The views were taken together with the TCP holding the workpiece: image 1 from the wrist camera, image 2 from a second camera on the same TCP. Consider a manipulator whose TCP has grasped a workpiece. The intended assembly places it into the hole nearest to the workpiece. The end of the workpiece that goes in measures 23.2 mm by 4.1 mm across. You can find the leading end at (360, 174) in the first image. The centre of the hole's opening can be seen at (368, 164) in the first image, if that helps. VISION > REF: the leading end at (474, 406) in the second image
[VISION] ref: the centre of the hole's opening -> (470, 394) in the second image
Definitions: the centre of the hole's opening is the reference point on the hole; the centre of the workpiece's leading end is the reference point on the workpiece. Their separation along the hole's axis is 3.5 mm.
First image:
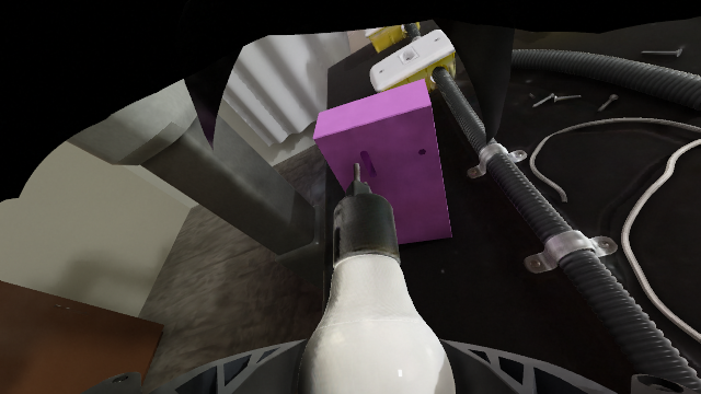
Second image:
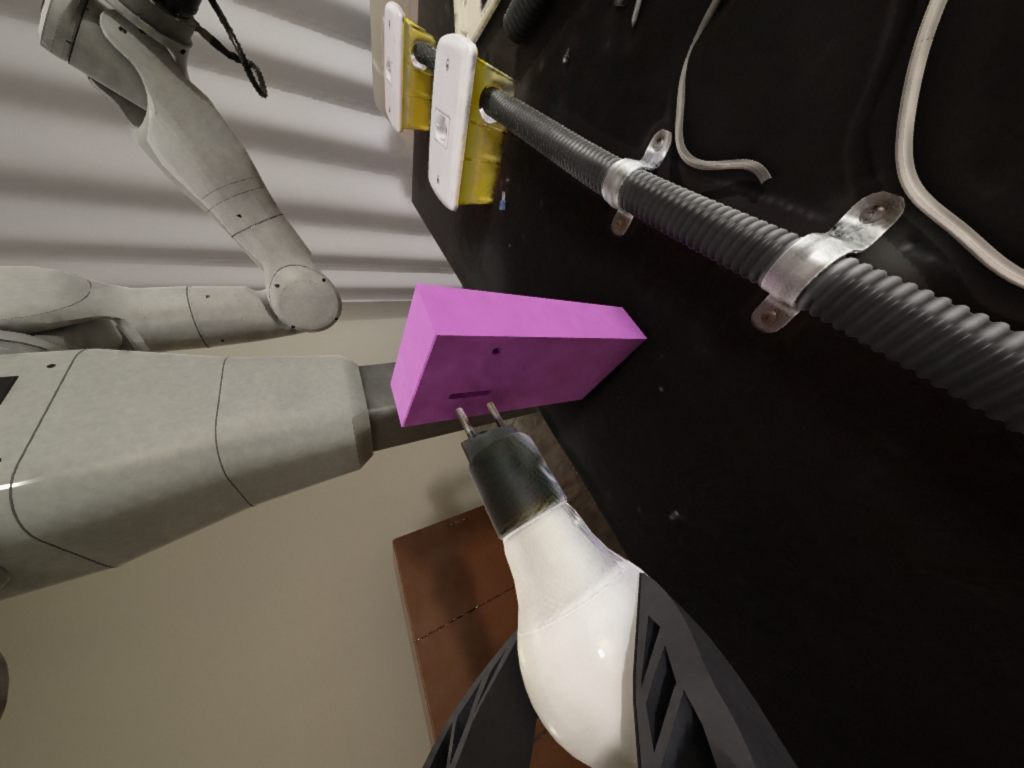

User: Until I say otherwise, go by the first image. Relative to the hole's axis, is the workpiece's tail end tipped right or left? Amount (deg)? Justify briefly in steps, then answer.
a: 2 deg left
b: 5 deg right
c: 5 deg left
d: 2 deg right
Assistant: Leading end at (360, 174)
50 mm back along its center line: (365, 243)
If it were straight, that would be at (357, 242)
The difference has a component of 7.8 px right
At about 1.9 px/mm, that's 7.8 / 1.9 = 4.1 mm
Its tail end leans asin(4.1 / 50) = 5° that way, so its leading end points left
Final answer: b
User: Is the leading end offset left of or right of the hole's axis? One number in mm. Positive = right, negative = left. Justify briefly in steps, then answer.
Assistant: Leading end at (360, 174), hole at (368, 164)
Gap along the axis ≈ 3.5 mm
Pushed straight in, it lands at (360, 170)
Its miss has a component of 7.6 px left
Scale that way ≈ 1.54 px/mm
Offset = 7.6 / 1.54 = 4.9 mm
Final answer: -4.9
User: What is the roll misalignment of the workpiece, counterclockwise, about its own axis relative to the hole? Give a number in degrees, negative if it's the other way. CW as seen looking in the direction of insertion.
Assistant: -2
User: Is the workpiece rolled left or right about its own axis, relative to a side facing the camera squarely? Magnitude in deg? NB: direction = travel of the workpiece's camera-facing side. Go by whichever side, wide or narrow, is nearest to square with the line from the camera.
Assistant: 15 deg left
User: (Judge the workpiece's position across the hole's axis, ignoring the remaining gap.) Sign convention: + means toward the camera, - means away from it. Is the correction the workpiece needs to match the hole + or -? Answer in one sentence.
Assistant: The correction is +.
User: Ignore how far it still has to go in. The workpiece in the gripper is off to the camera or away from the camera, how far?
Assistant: Away from the camera, 5.3 mm.
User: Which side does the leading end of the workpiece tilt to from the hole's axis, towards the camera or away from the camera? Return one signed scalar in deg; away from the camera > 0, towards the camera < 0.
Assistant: -2
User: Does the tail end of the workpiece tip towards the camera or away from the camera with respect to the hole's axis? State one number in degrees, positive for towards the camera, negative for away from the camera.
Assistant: -2
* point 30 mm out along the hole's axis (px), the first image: (368, 201)
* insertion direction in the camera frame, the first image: [0.06, -0.77, 0.64]
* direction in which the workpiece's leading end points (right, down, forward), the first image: [-0.03, -0.79, 0.61]
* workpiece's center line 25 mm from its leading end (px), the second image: (495, 446)
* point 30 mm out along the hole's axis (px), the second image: (491, 447)
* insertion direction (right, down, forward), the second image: [-0.39, -0.81, 0.44]
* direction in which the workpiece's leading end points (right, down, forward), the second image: [-0.47, -0.76, 0.45]
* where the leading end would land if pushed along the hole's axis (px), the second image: (472, 400)
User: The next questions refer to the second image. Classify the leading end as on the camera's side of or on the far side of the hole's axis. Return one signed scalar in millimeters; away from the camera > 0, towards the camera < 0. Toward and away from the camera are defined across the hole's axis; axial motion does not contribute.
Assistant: 7.2
